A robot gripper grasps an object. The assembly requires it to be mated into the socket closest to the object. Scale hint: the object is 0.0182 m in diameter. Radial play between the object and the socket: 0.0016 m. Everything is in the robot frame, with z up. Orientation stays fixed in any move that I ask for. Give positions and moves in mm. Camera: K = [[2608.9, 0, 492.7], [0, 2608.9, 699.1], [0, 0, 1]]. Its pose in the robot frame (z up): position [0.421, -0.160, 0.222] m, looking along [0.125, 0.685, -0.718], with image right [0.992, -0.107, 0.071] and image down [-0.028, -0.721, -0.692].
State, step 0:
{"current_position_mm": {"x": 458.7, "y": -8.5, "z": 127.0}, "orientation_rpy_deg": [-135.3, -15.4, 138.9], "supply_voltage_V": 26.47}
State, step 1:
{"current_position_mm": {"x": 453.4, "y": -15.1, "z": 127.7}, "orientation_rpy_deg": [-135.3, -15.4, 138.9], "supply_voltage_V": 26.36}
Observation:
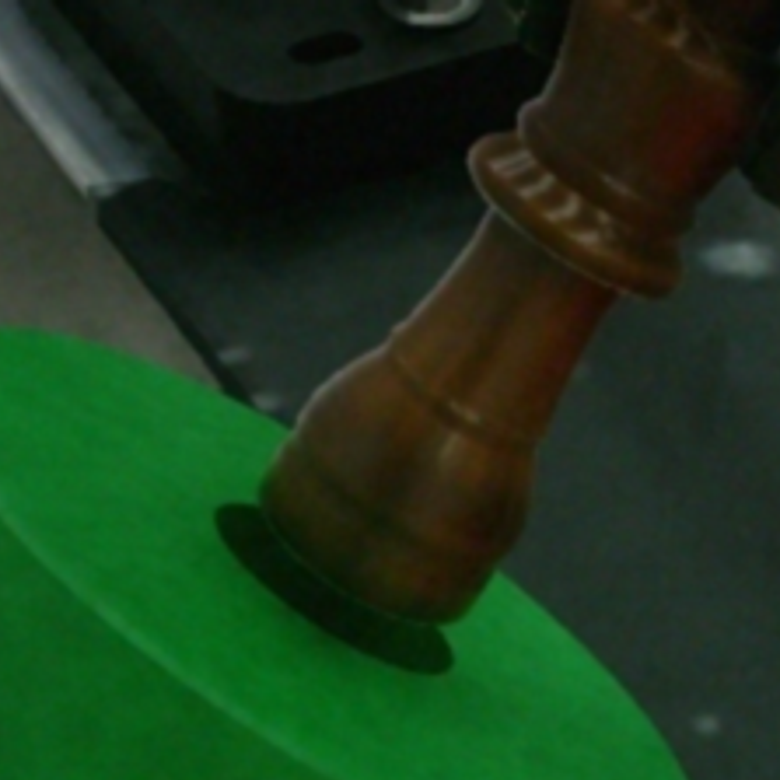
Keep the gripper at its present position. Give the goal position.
{"x": 453.4, "y": -15.1, "z": 127.7}
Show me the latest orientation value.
[-135.3, -15.4, 138.9]
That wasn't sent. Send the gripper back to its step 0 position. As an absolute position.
{"x": 458.7, "y": -8.5, "z": 127.0}
